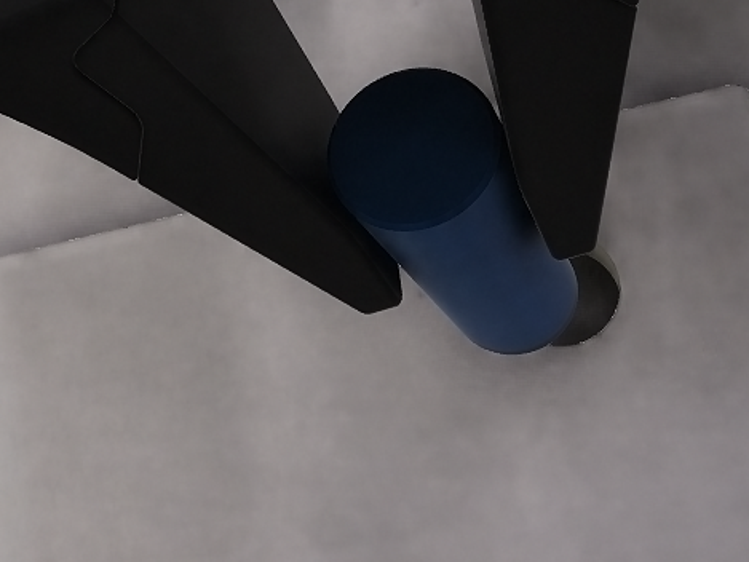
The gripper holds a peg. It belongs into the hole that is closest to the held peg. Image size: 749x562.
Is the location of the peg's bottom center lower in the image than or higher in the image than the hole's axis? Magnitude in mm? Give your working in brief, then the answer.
Bottom at (512, 293), hole at (556, 286)
Gap along the axis ≈ 20.8 mm
Pushed straight in, it lands at (527, 319)
Its miss has a component of 30.8 px toward the bottom of the picture
Scale that way ≈ 6.98 px/mm
Offset = 30.8 / 6.98 = 4.4 mm
Answer: lower, 4.4 mm
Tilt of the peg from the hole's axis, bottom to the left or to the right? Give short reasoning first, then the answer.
Bottom at (512, 293)
30 mm back along its center line: (457, 214)
If it were straight, that would be at (481, 239)
The difference has a component of 22.0 px to the left
At about 9.91 px/mm, that's 22.0 / 9.91 = 2.2 mm
Its tail end leans asin(2.2 / 30) = 4° that way, so its bottom points to the right
Answer: right
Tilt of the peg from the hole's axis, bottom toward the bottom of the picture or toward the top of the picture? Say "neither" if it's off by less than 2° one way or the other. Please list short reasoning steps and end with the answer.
Bottom at (512, 293)
30 mm back along its center line: (457, 214)
If it were straight, that would be at (481, 239)
The difference has a component of 27.6 px toward the top of the picture
At about 9.43 px/mm, that's 27.6 / 9.43 = 2.9 mm
Its tail end leans asin(2.9 / 30) = 6° that way, so its bottom points toward the bottom of the picture
Answer: down
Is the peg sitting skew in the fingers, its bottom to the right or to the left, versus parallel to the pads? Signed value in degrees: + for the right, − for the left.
-1
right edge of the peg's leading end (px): (578, 287)
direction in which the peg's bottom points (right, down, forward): [0.43, 0.37, 0.82]
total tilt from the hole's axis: 7°
